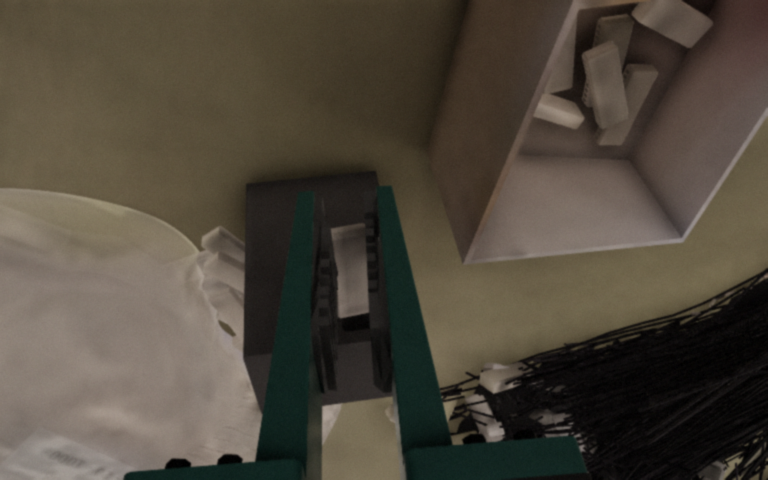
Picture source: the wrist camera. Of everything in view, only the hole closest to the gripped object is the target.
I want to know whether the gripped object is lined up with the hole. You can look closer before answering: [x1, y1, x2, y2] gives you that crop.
[290, 210, 440, 360]
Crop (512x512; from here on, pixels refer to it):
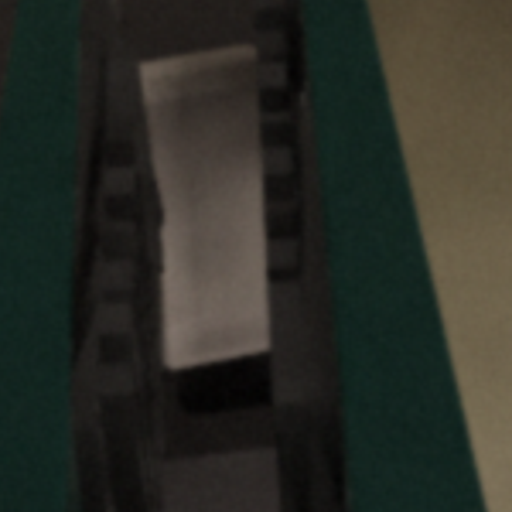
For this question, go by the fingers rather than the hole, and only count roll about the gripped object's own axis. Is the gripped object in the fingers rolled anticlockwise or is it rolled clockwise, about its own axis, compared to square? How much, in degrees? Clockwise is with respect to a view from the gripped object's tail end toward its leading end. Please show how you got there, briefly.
Across its leading end, its midline runs from [159, 353] to [273, 330]
Square in the fingers, that would run from [158, 345] to [274, 339]
So it's rolled about 11° anticlockwise
Final answer: anticlockwise, 11 degrees
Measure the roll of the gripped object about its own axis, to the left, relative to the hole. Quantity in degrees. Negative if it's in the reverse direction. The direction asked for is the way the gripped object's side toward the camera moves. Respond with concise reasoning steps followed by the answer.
Across its leading end, its midline runs from [159, 353] to [273, 330]
Matched to the hole, that would run from [158, 348] to [274, 335]
So it's rolled about 7° to the right
Final answer: -7
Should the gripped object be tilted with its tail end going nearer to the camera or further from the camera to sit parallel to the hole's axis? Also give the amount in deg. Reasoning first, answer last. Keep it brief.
If it were straight, the gripped object would be seen about 37° from end-on
It's seen about 42° from end-on
Its tail end leans 42 - 37 = 5° further from the camera, so its leading end points nearer to the camera
Final answer: nearer, 5 degrees
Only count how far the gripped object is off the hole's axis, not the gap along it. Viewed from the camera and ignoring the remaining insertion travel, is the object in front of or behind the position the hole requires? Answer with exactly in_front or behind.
behind
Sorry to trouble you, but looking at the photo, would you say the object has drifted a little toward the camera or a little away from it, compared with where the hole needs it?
away
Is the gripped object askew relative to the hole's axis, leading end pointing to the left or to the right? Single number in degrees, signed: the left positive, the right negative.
0
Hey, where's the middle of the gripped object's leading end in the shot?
[216, 342]
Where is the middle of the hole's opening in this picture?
[240, 378]
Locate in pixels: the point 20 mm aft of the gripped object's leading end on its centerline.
[206, 181]
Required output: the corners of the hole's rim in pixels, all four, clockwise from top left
[173, 356], [299, 340], [309, 400], [180, 416]
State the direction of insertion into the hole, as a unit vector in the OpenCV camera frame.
[0.01, 0.68, 0.73]
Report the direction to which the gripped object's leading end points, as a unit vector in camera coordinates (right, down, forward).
[0.01, 0.75, 0.66]
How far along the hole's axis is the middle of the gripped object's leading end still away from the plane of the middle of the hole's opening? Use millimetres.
1.3 mm
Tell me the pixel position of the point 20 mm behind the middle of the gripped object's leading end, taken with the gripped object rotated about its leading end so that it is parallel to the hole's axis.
[205, 198]
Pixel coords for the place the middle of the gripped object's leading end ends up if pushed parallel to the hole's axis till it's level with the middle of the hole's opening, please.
[217, 351]
